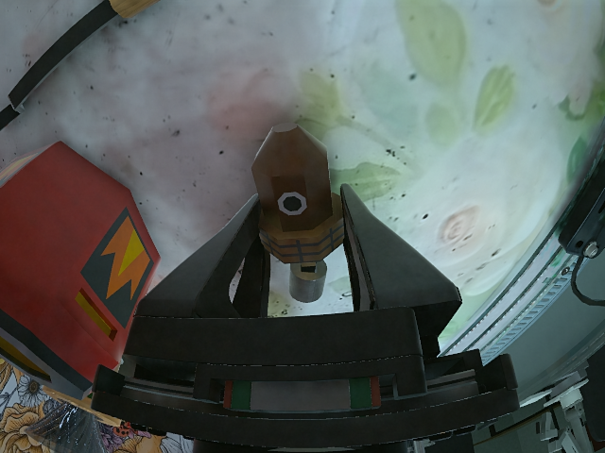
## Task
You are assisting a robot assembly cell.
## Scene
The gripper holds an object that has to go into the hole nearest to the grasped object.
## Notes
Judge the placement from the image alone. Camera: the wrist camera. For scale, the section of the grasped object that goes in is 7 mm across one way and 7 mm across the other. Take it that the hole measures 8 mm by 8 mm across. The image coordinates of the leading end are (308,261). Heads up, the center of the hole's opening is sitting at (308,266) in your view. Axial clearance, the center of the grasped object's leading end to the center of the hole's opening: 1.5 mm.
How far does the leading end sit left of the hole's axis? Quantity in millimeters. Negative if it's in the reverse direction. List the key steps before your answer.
Leading end at (308,261), hole at (308,266)
Gap along the axis ≈ 1.5 mm
Pushed straight in, it lands at (308,263)
Its miss has a component of 0.5 px left
Scale that way ≈ 2.0 px/mm
Offset = 0.5 / 2.0 = 0.2 mm
Answer: 0.2

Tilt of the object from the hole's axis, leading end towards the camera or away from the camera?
Away

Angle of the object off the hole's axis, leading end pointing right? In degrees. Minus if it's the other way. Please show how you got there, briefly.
Leading end at (308,261)
50 mm back along its center line: (293,174)
If it were straight, that would be at (320,171)
The difference has a component of 26.3 px left
At about 2.55 px/mm, that's 26.3 / 2.55 = 10.3 mm
Its tail end leans asin(10.3 / 50) = 12° that way, so its leading end points right
Answer: 12

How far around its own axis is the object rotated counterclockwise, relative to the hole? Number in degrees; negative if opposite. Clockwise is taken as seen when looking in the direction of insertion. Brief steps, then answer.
Across its leading end, its midline runs from (301,261) to (315,261)
Matched to the hole, that would run from (301,262) to (315,260)
So it's rolled about 2° clockwise
Answer: -2

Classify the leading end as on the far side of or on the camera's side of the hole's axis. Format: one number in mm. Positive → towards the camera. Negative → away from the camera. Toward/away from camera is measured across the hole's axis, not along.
-2.0

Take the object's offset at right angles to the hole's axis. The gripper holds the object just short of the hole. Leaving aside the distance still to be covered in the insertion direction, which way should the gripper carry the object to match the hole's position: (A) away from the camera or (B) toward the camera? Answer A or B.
B
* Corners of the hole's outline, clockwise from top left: (300,260), (316,261), (317,272), (300,271)
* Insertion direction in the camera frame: [-0.07, 0.78, 0.62]
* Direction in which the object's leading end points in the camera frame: [0.14, 0.75, 0.64]
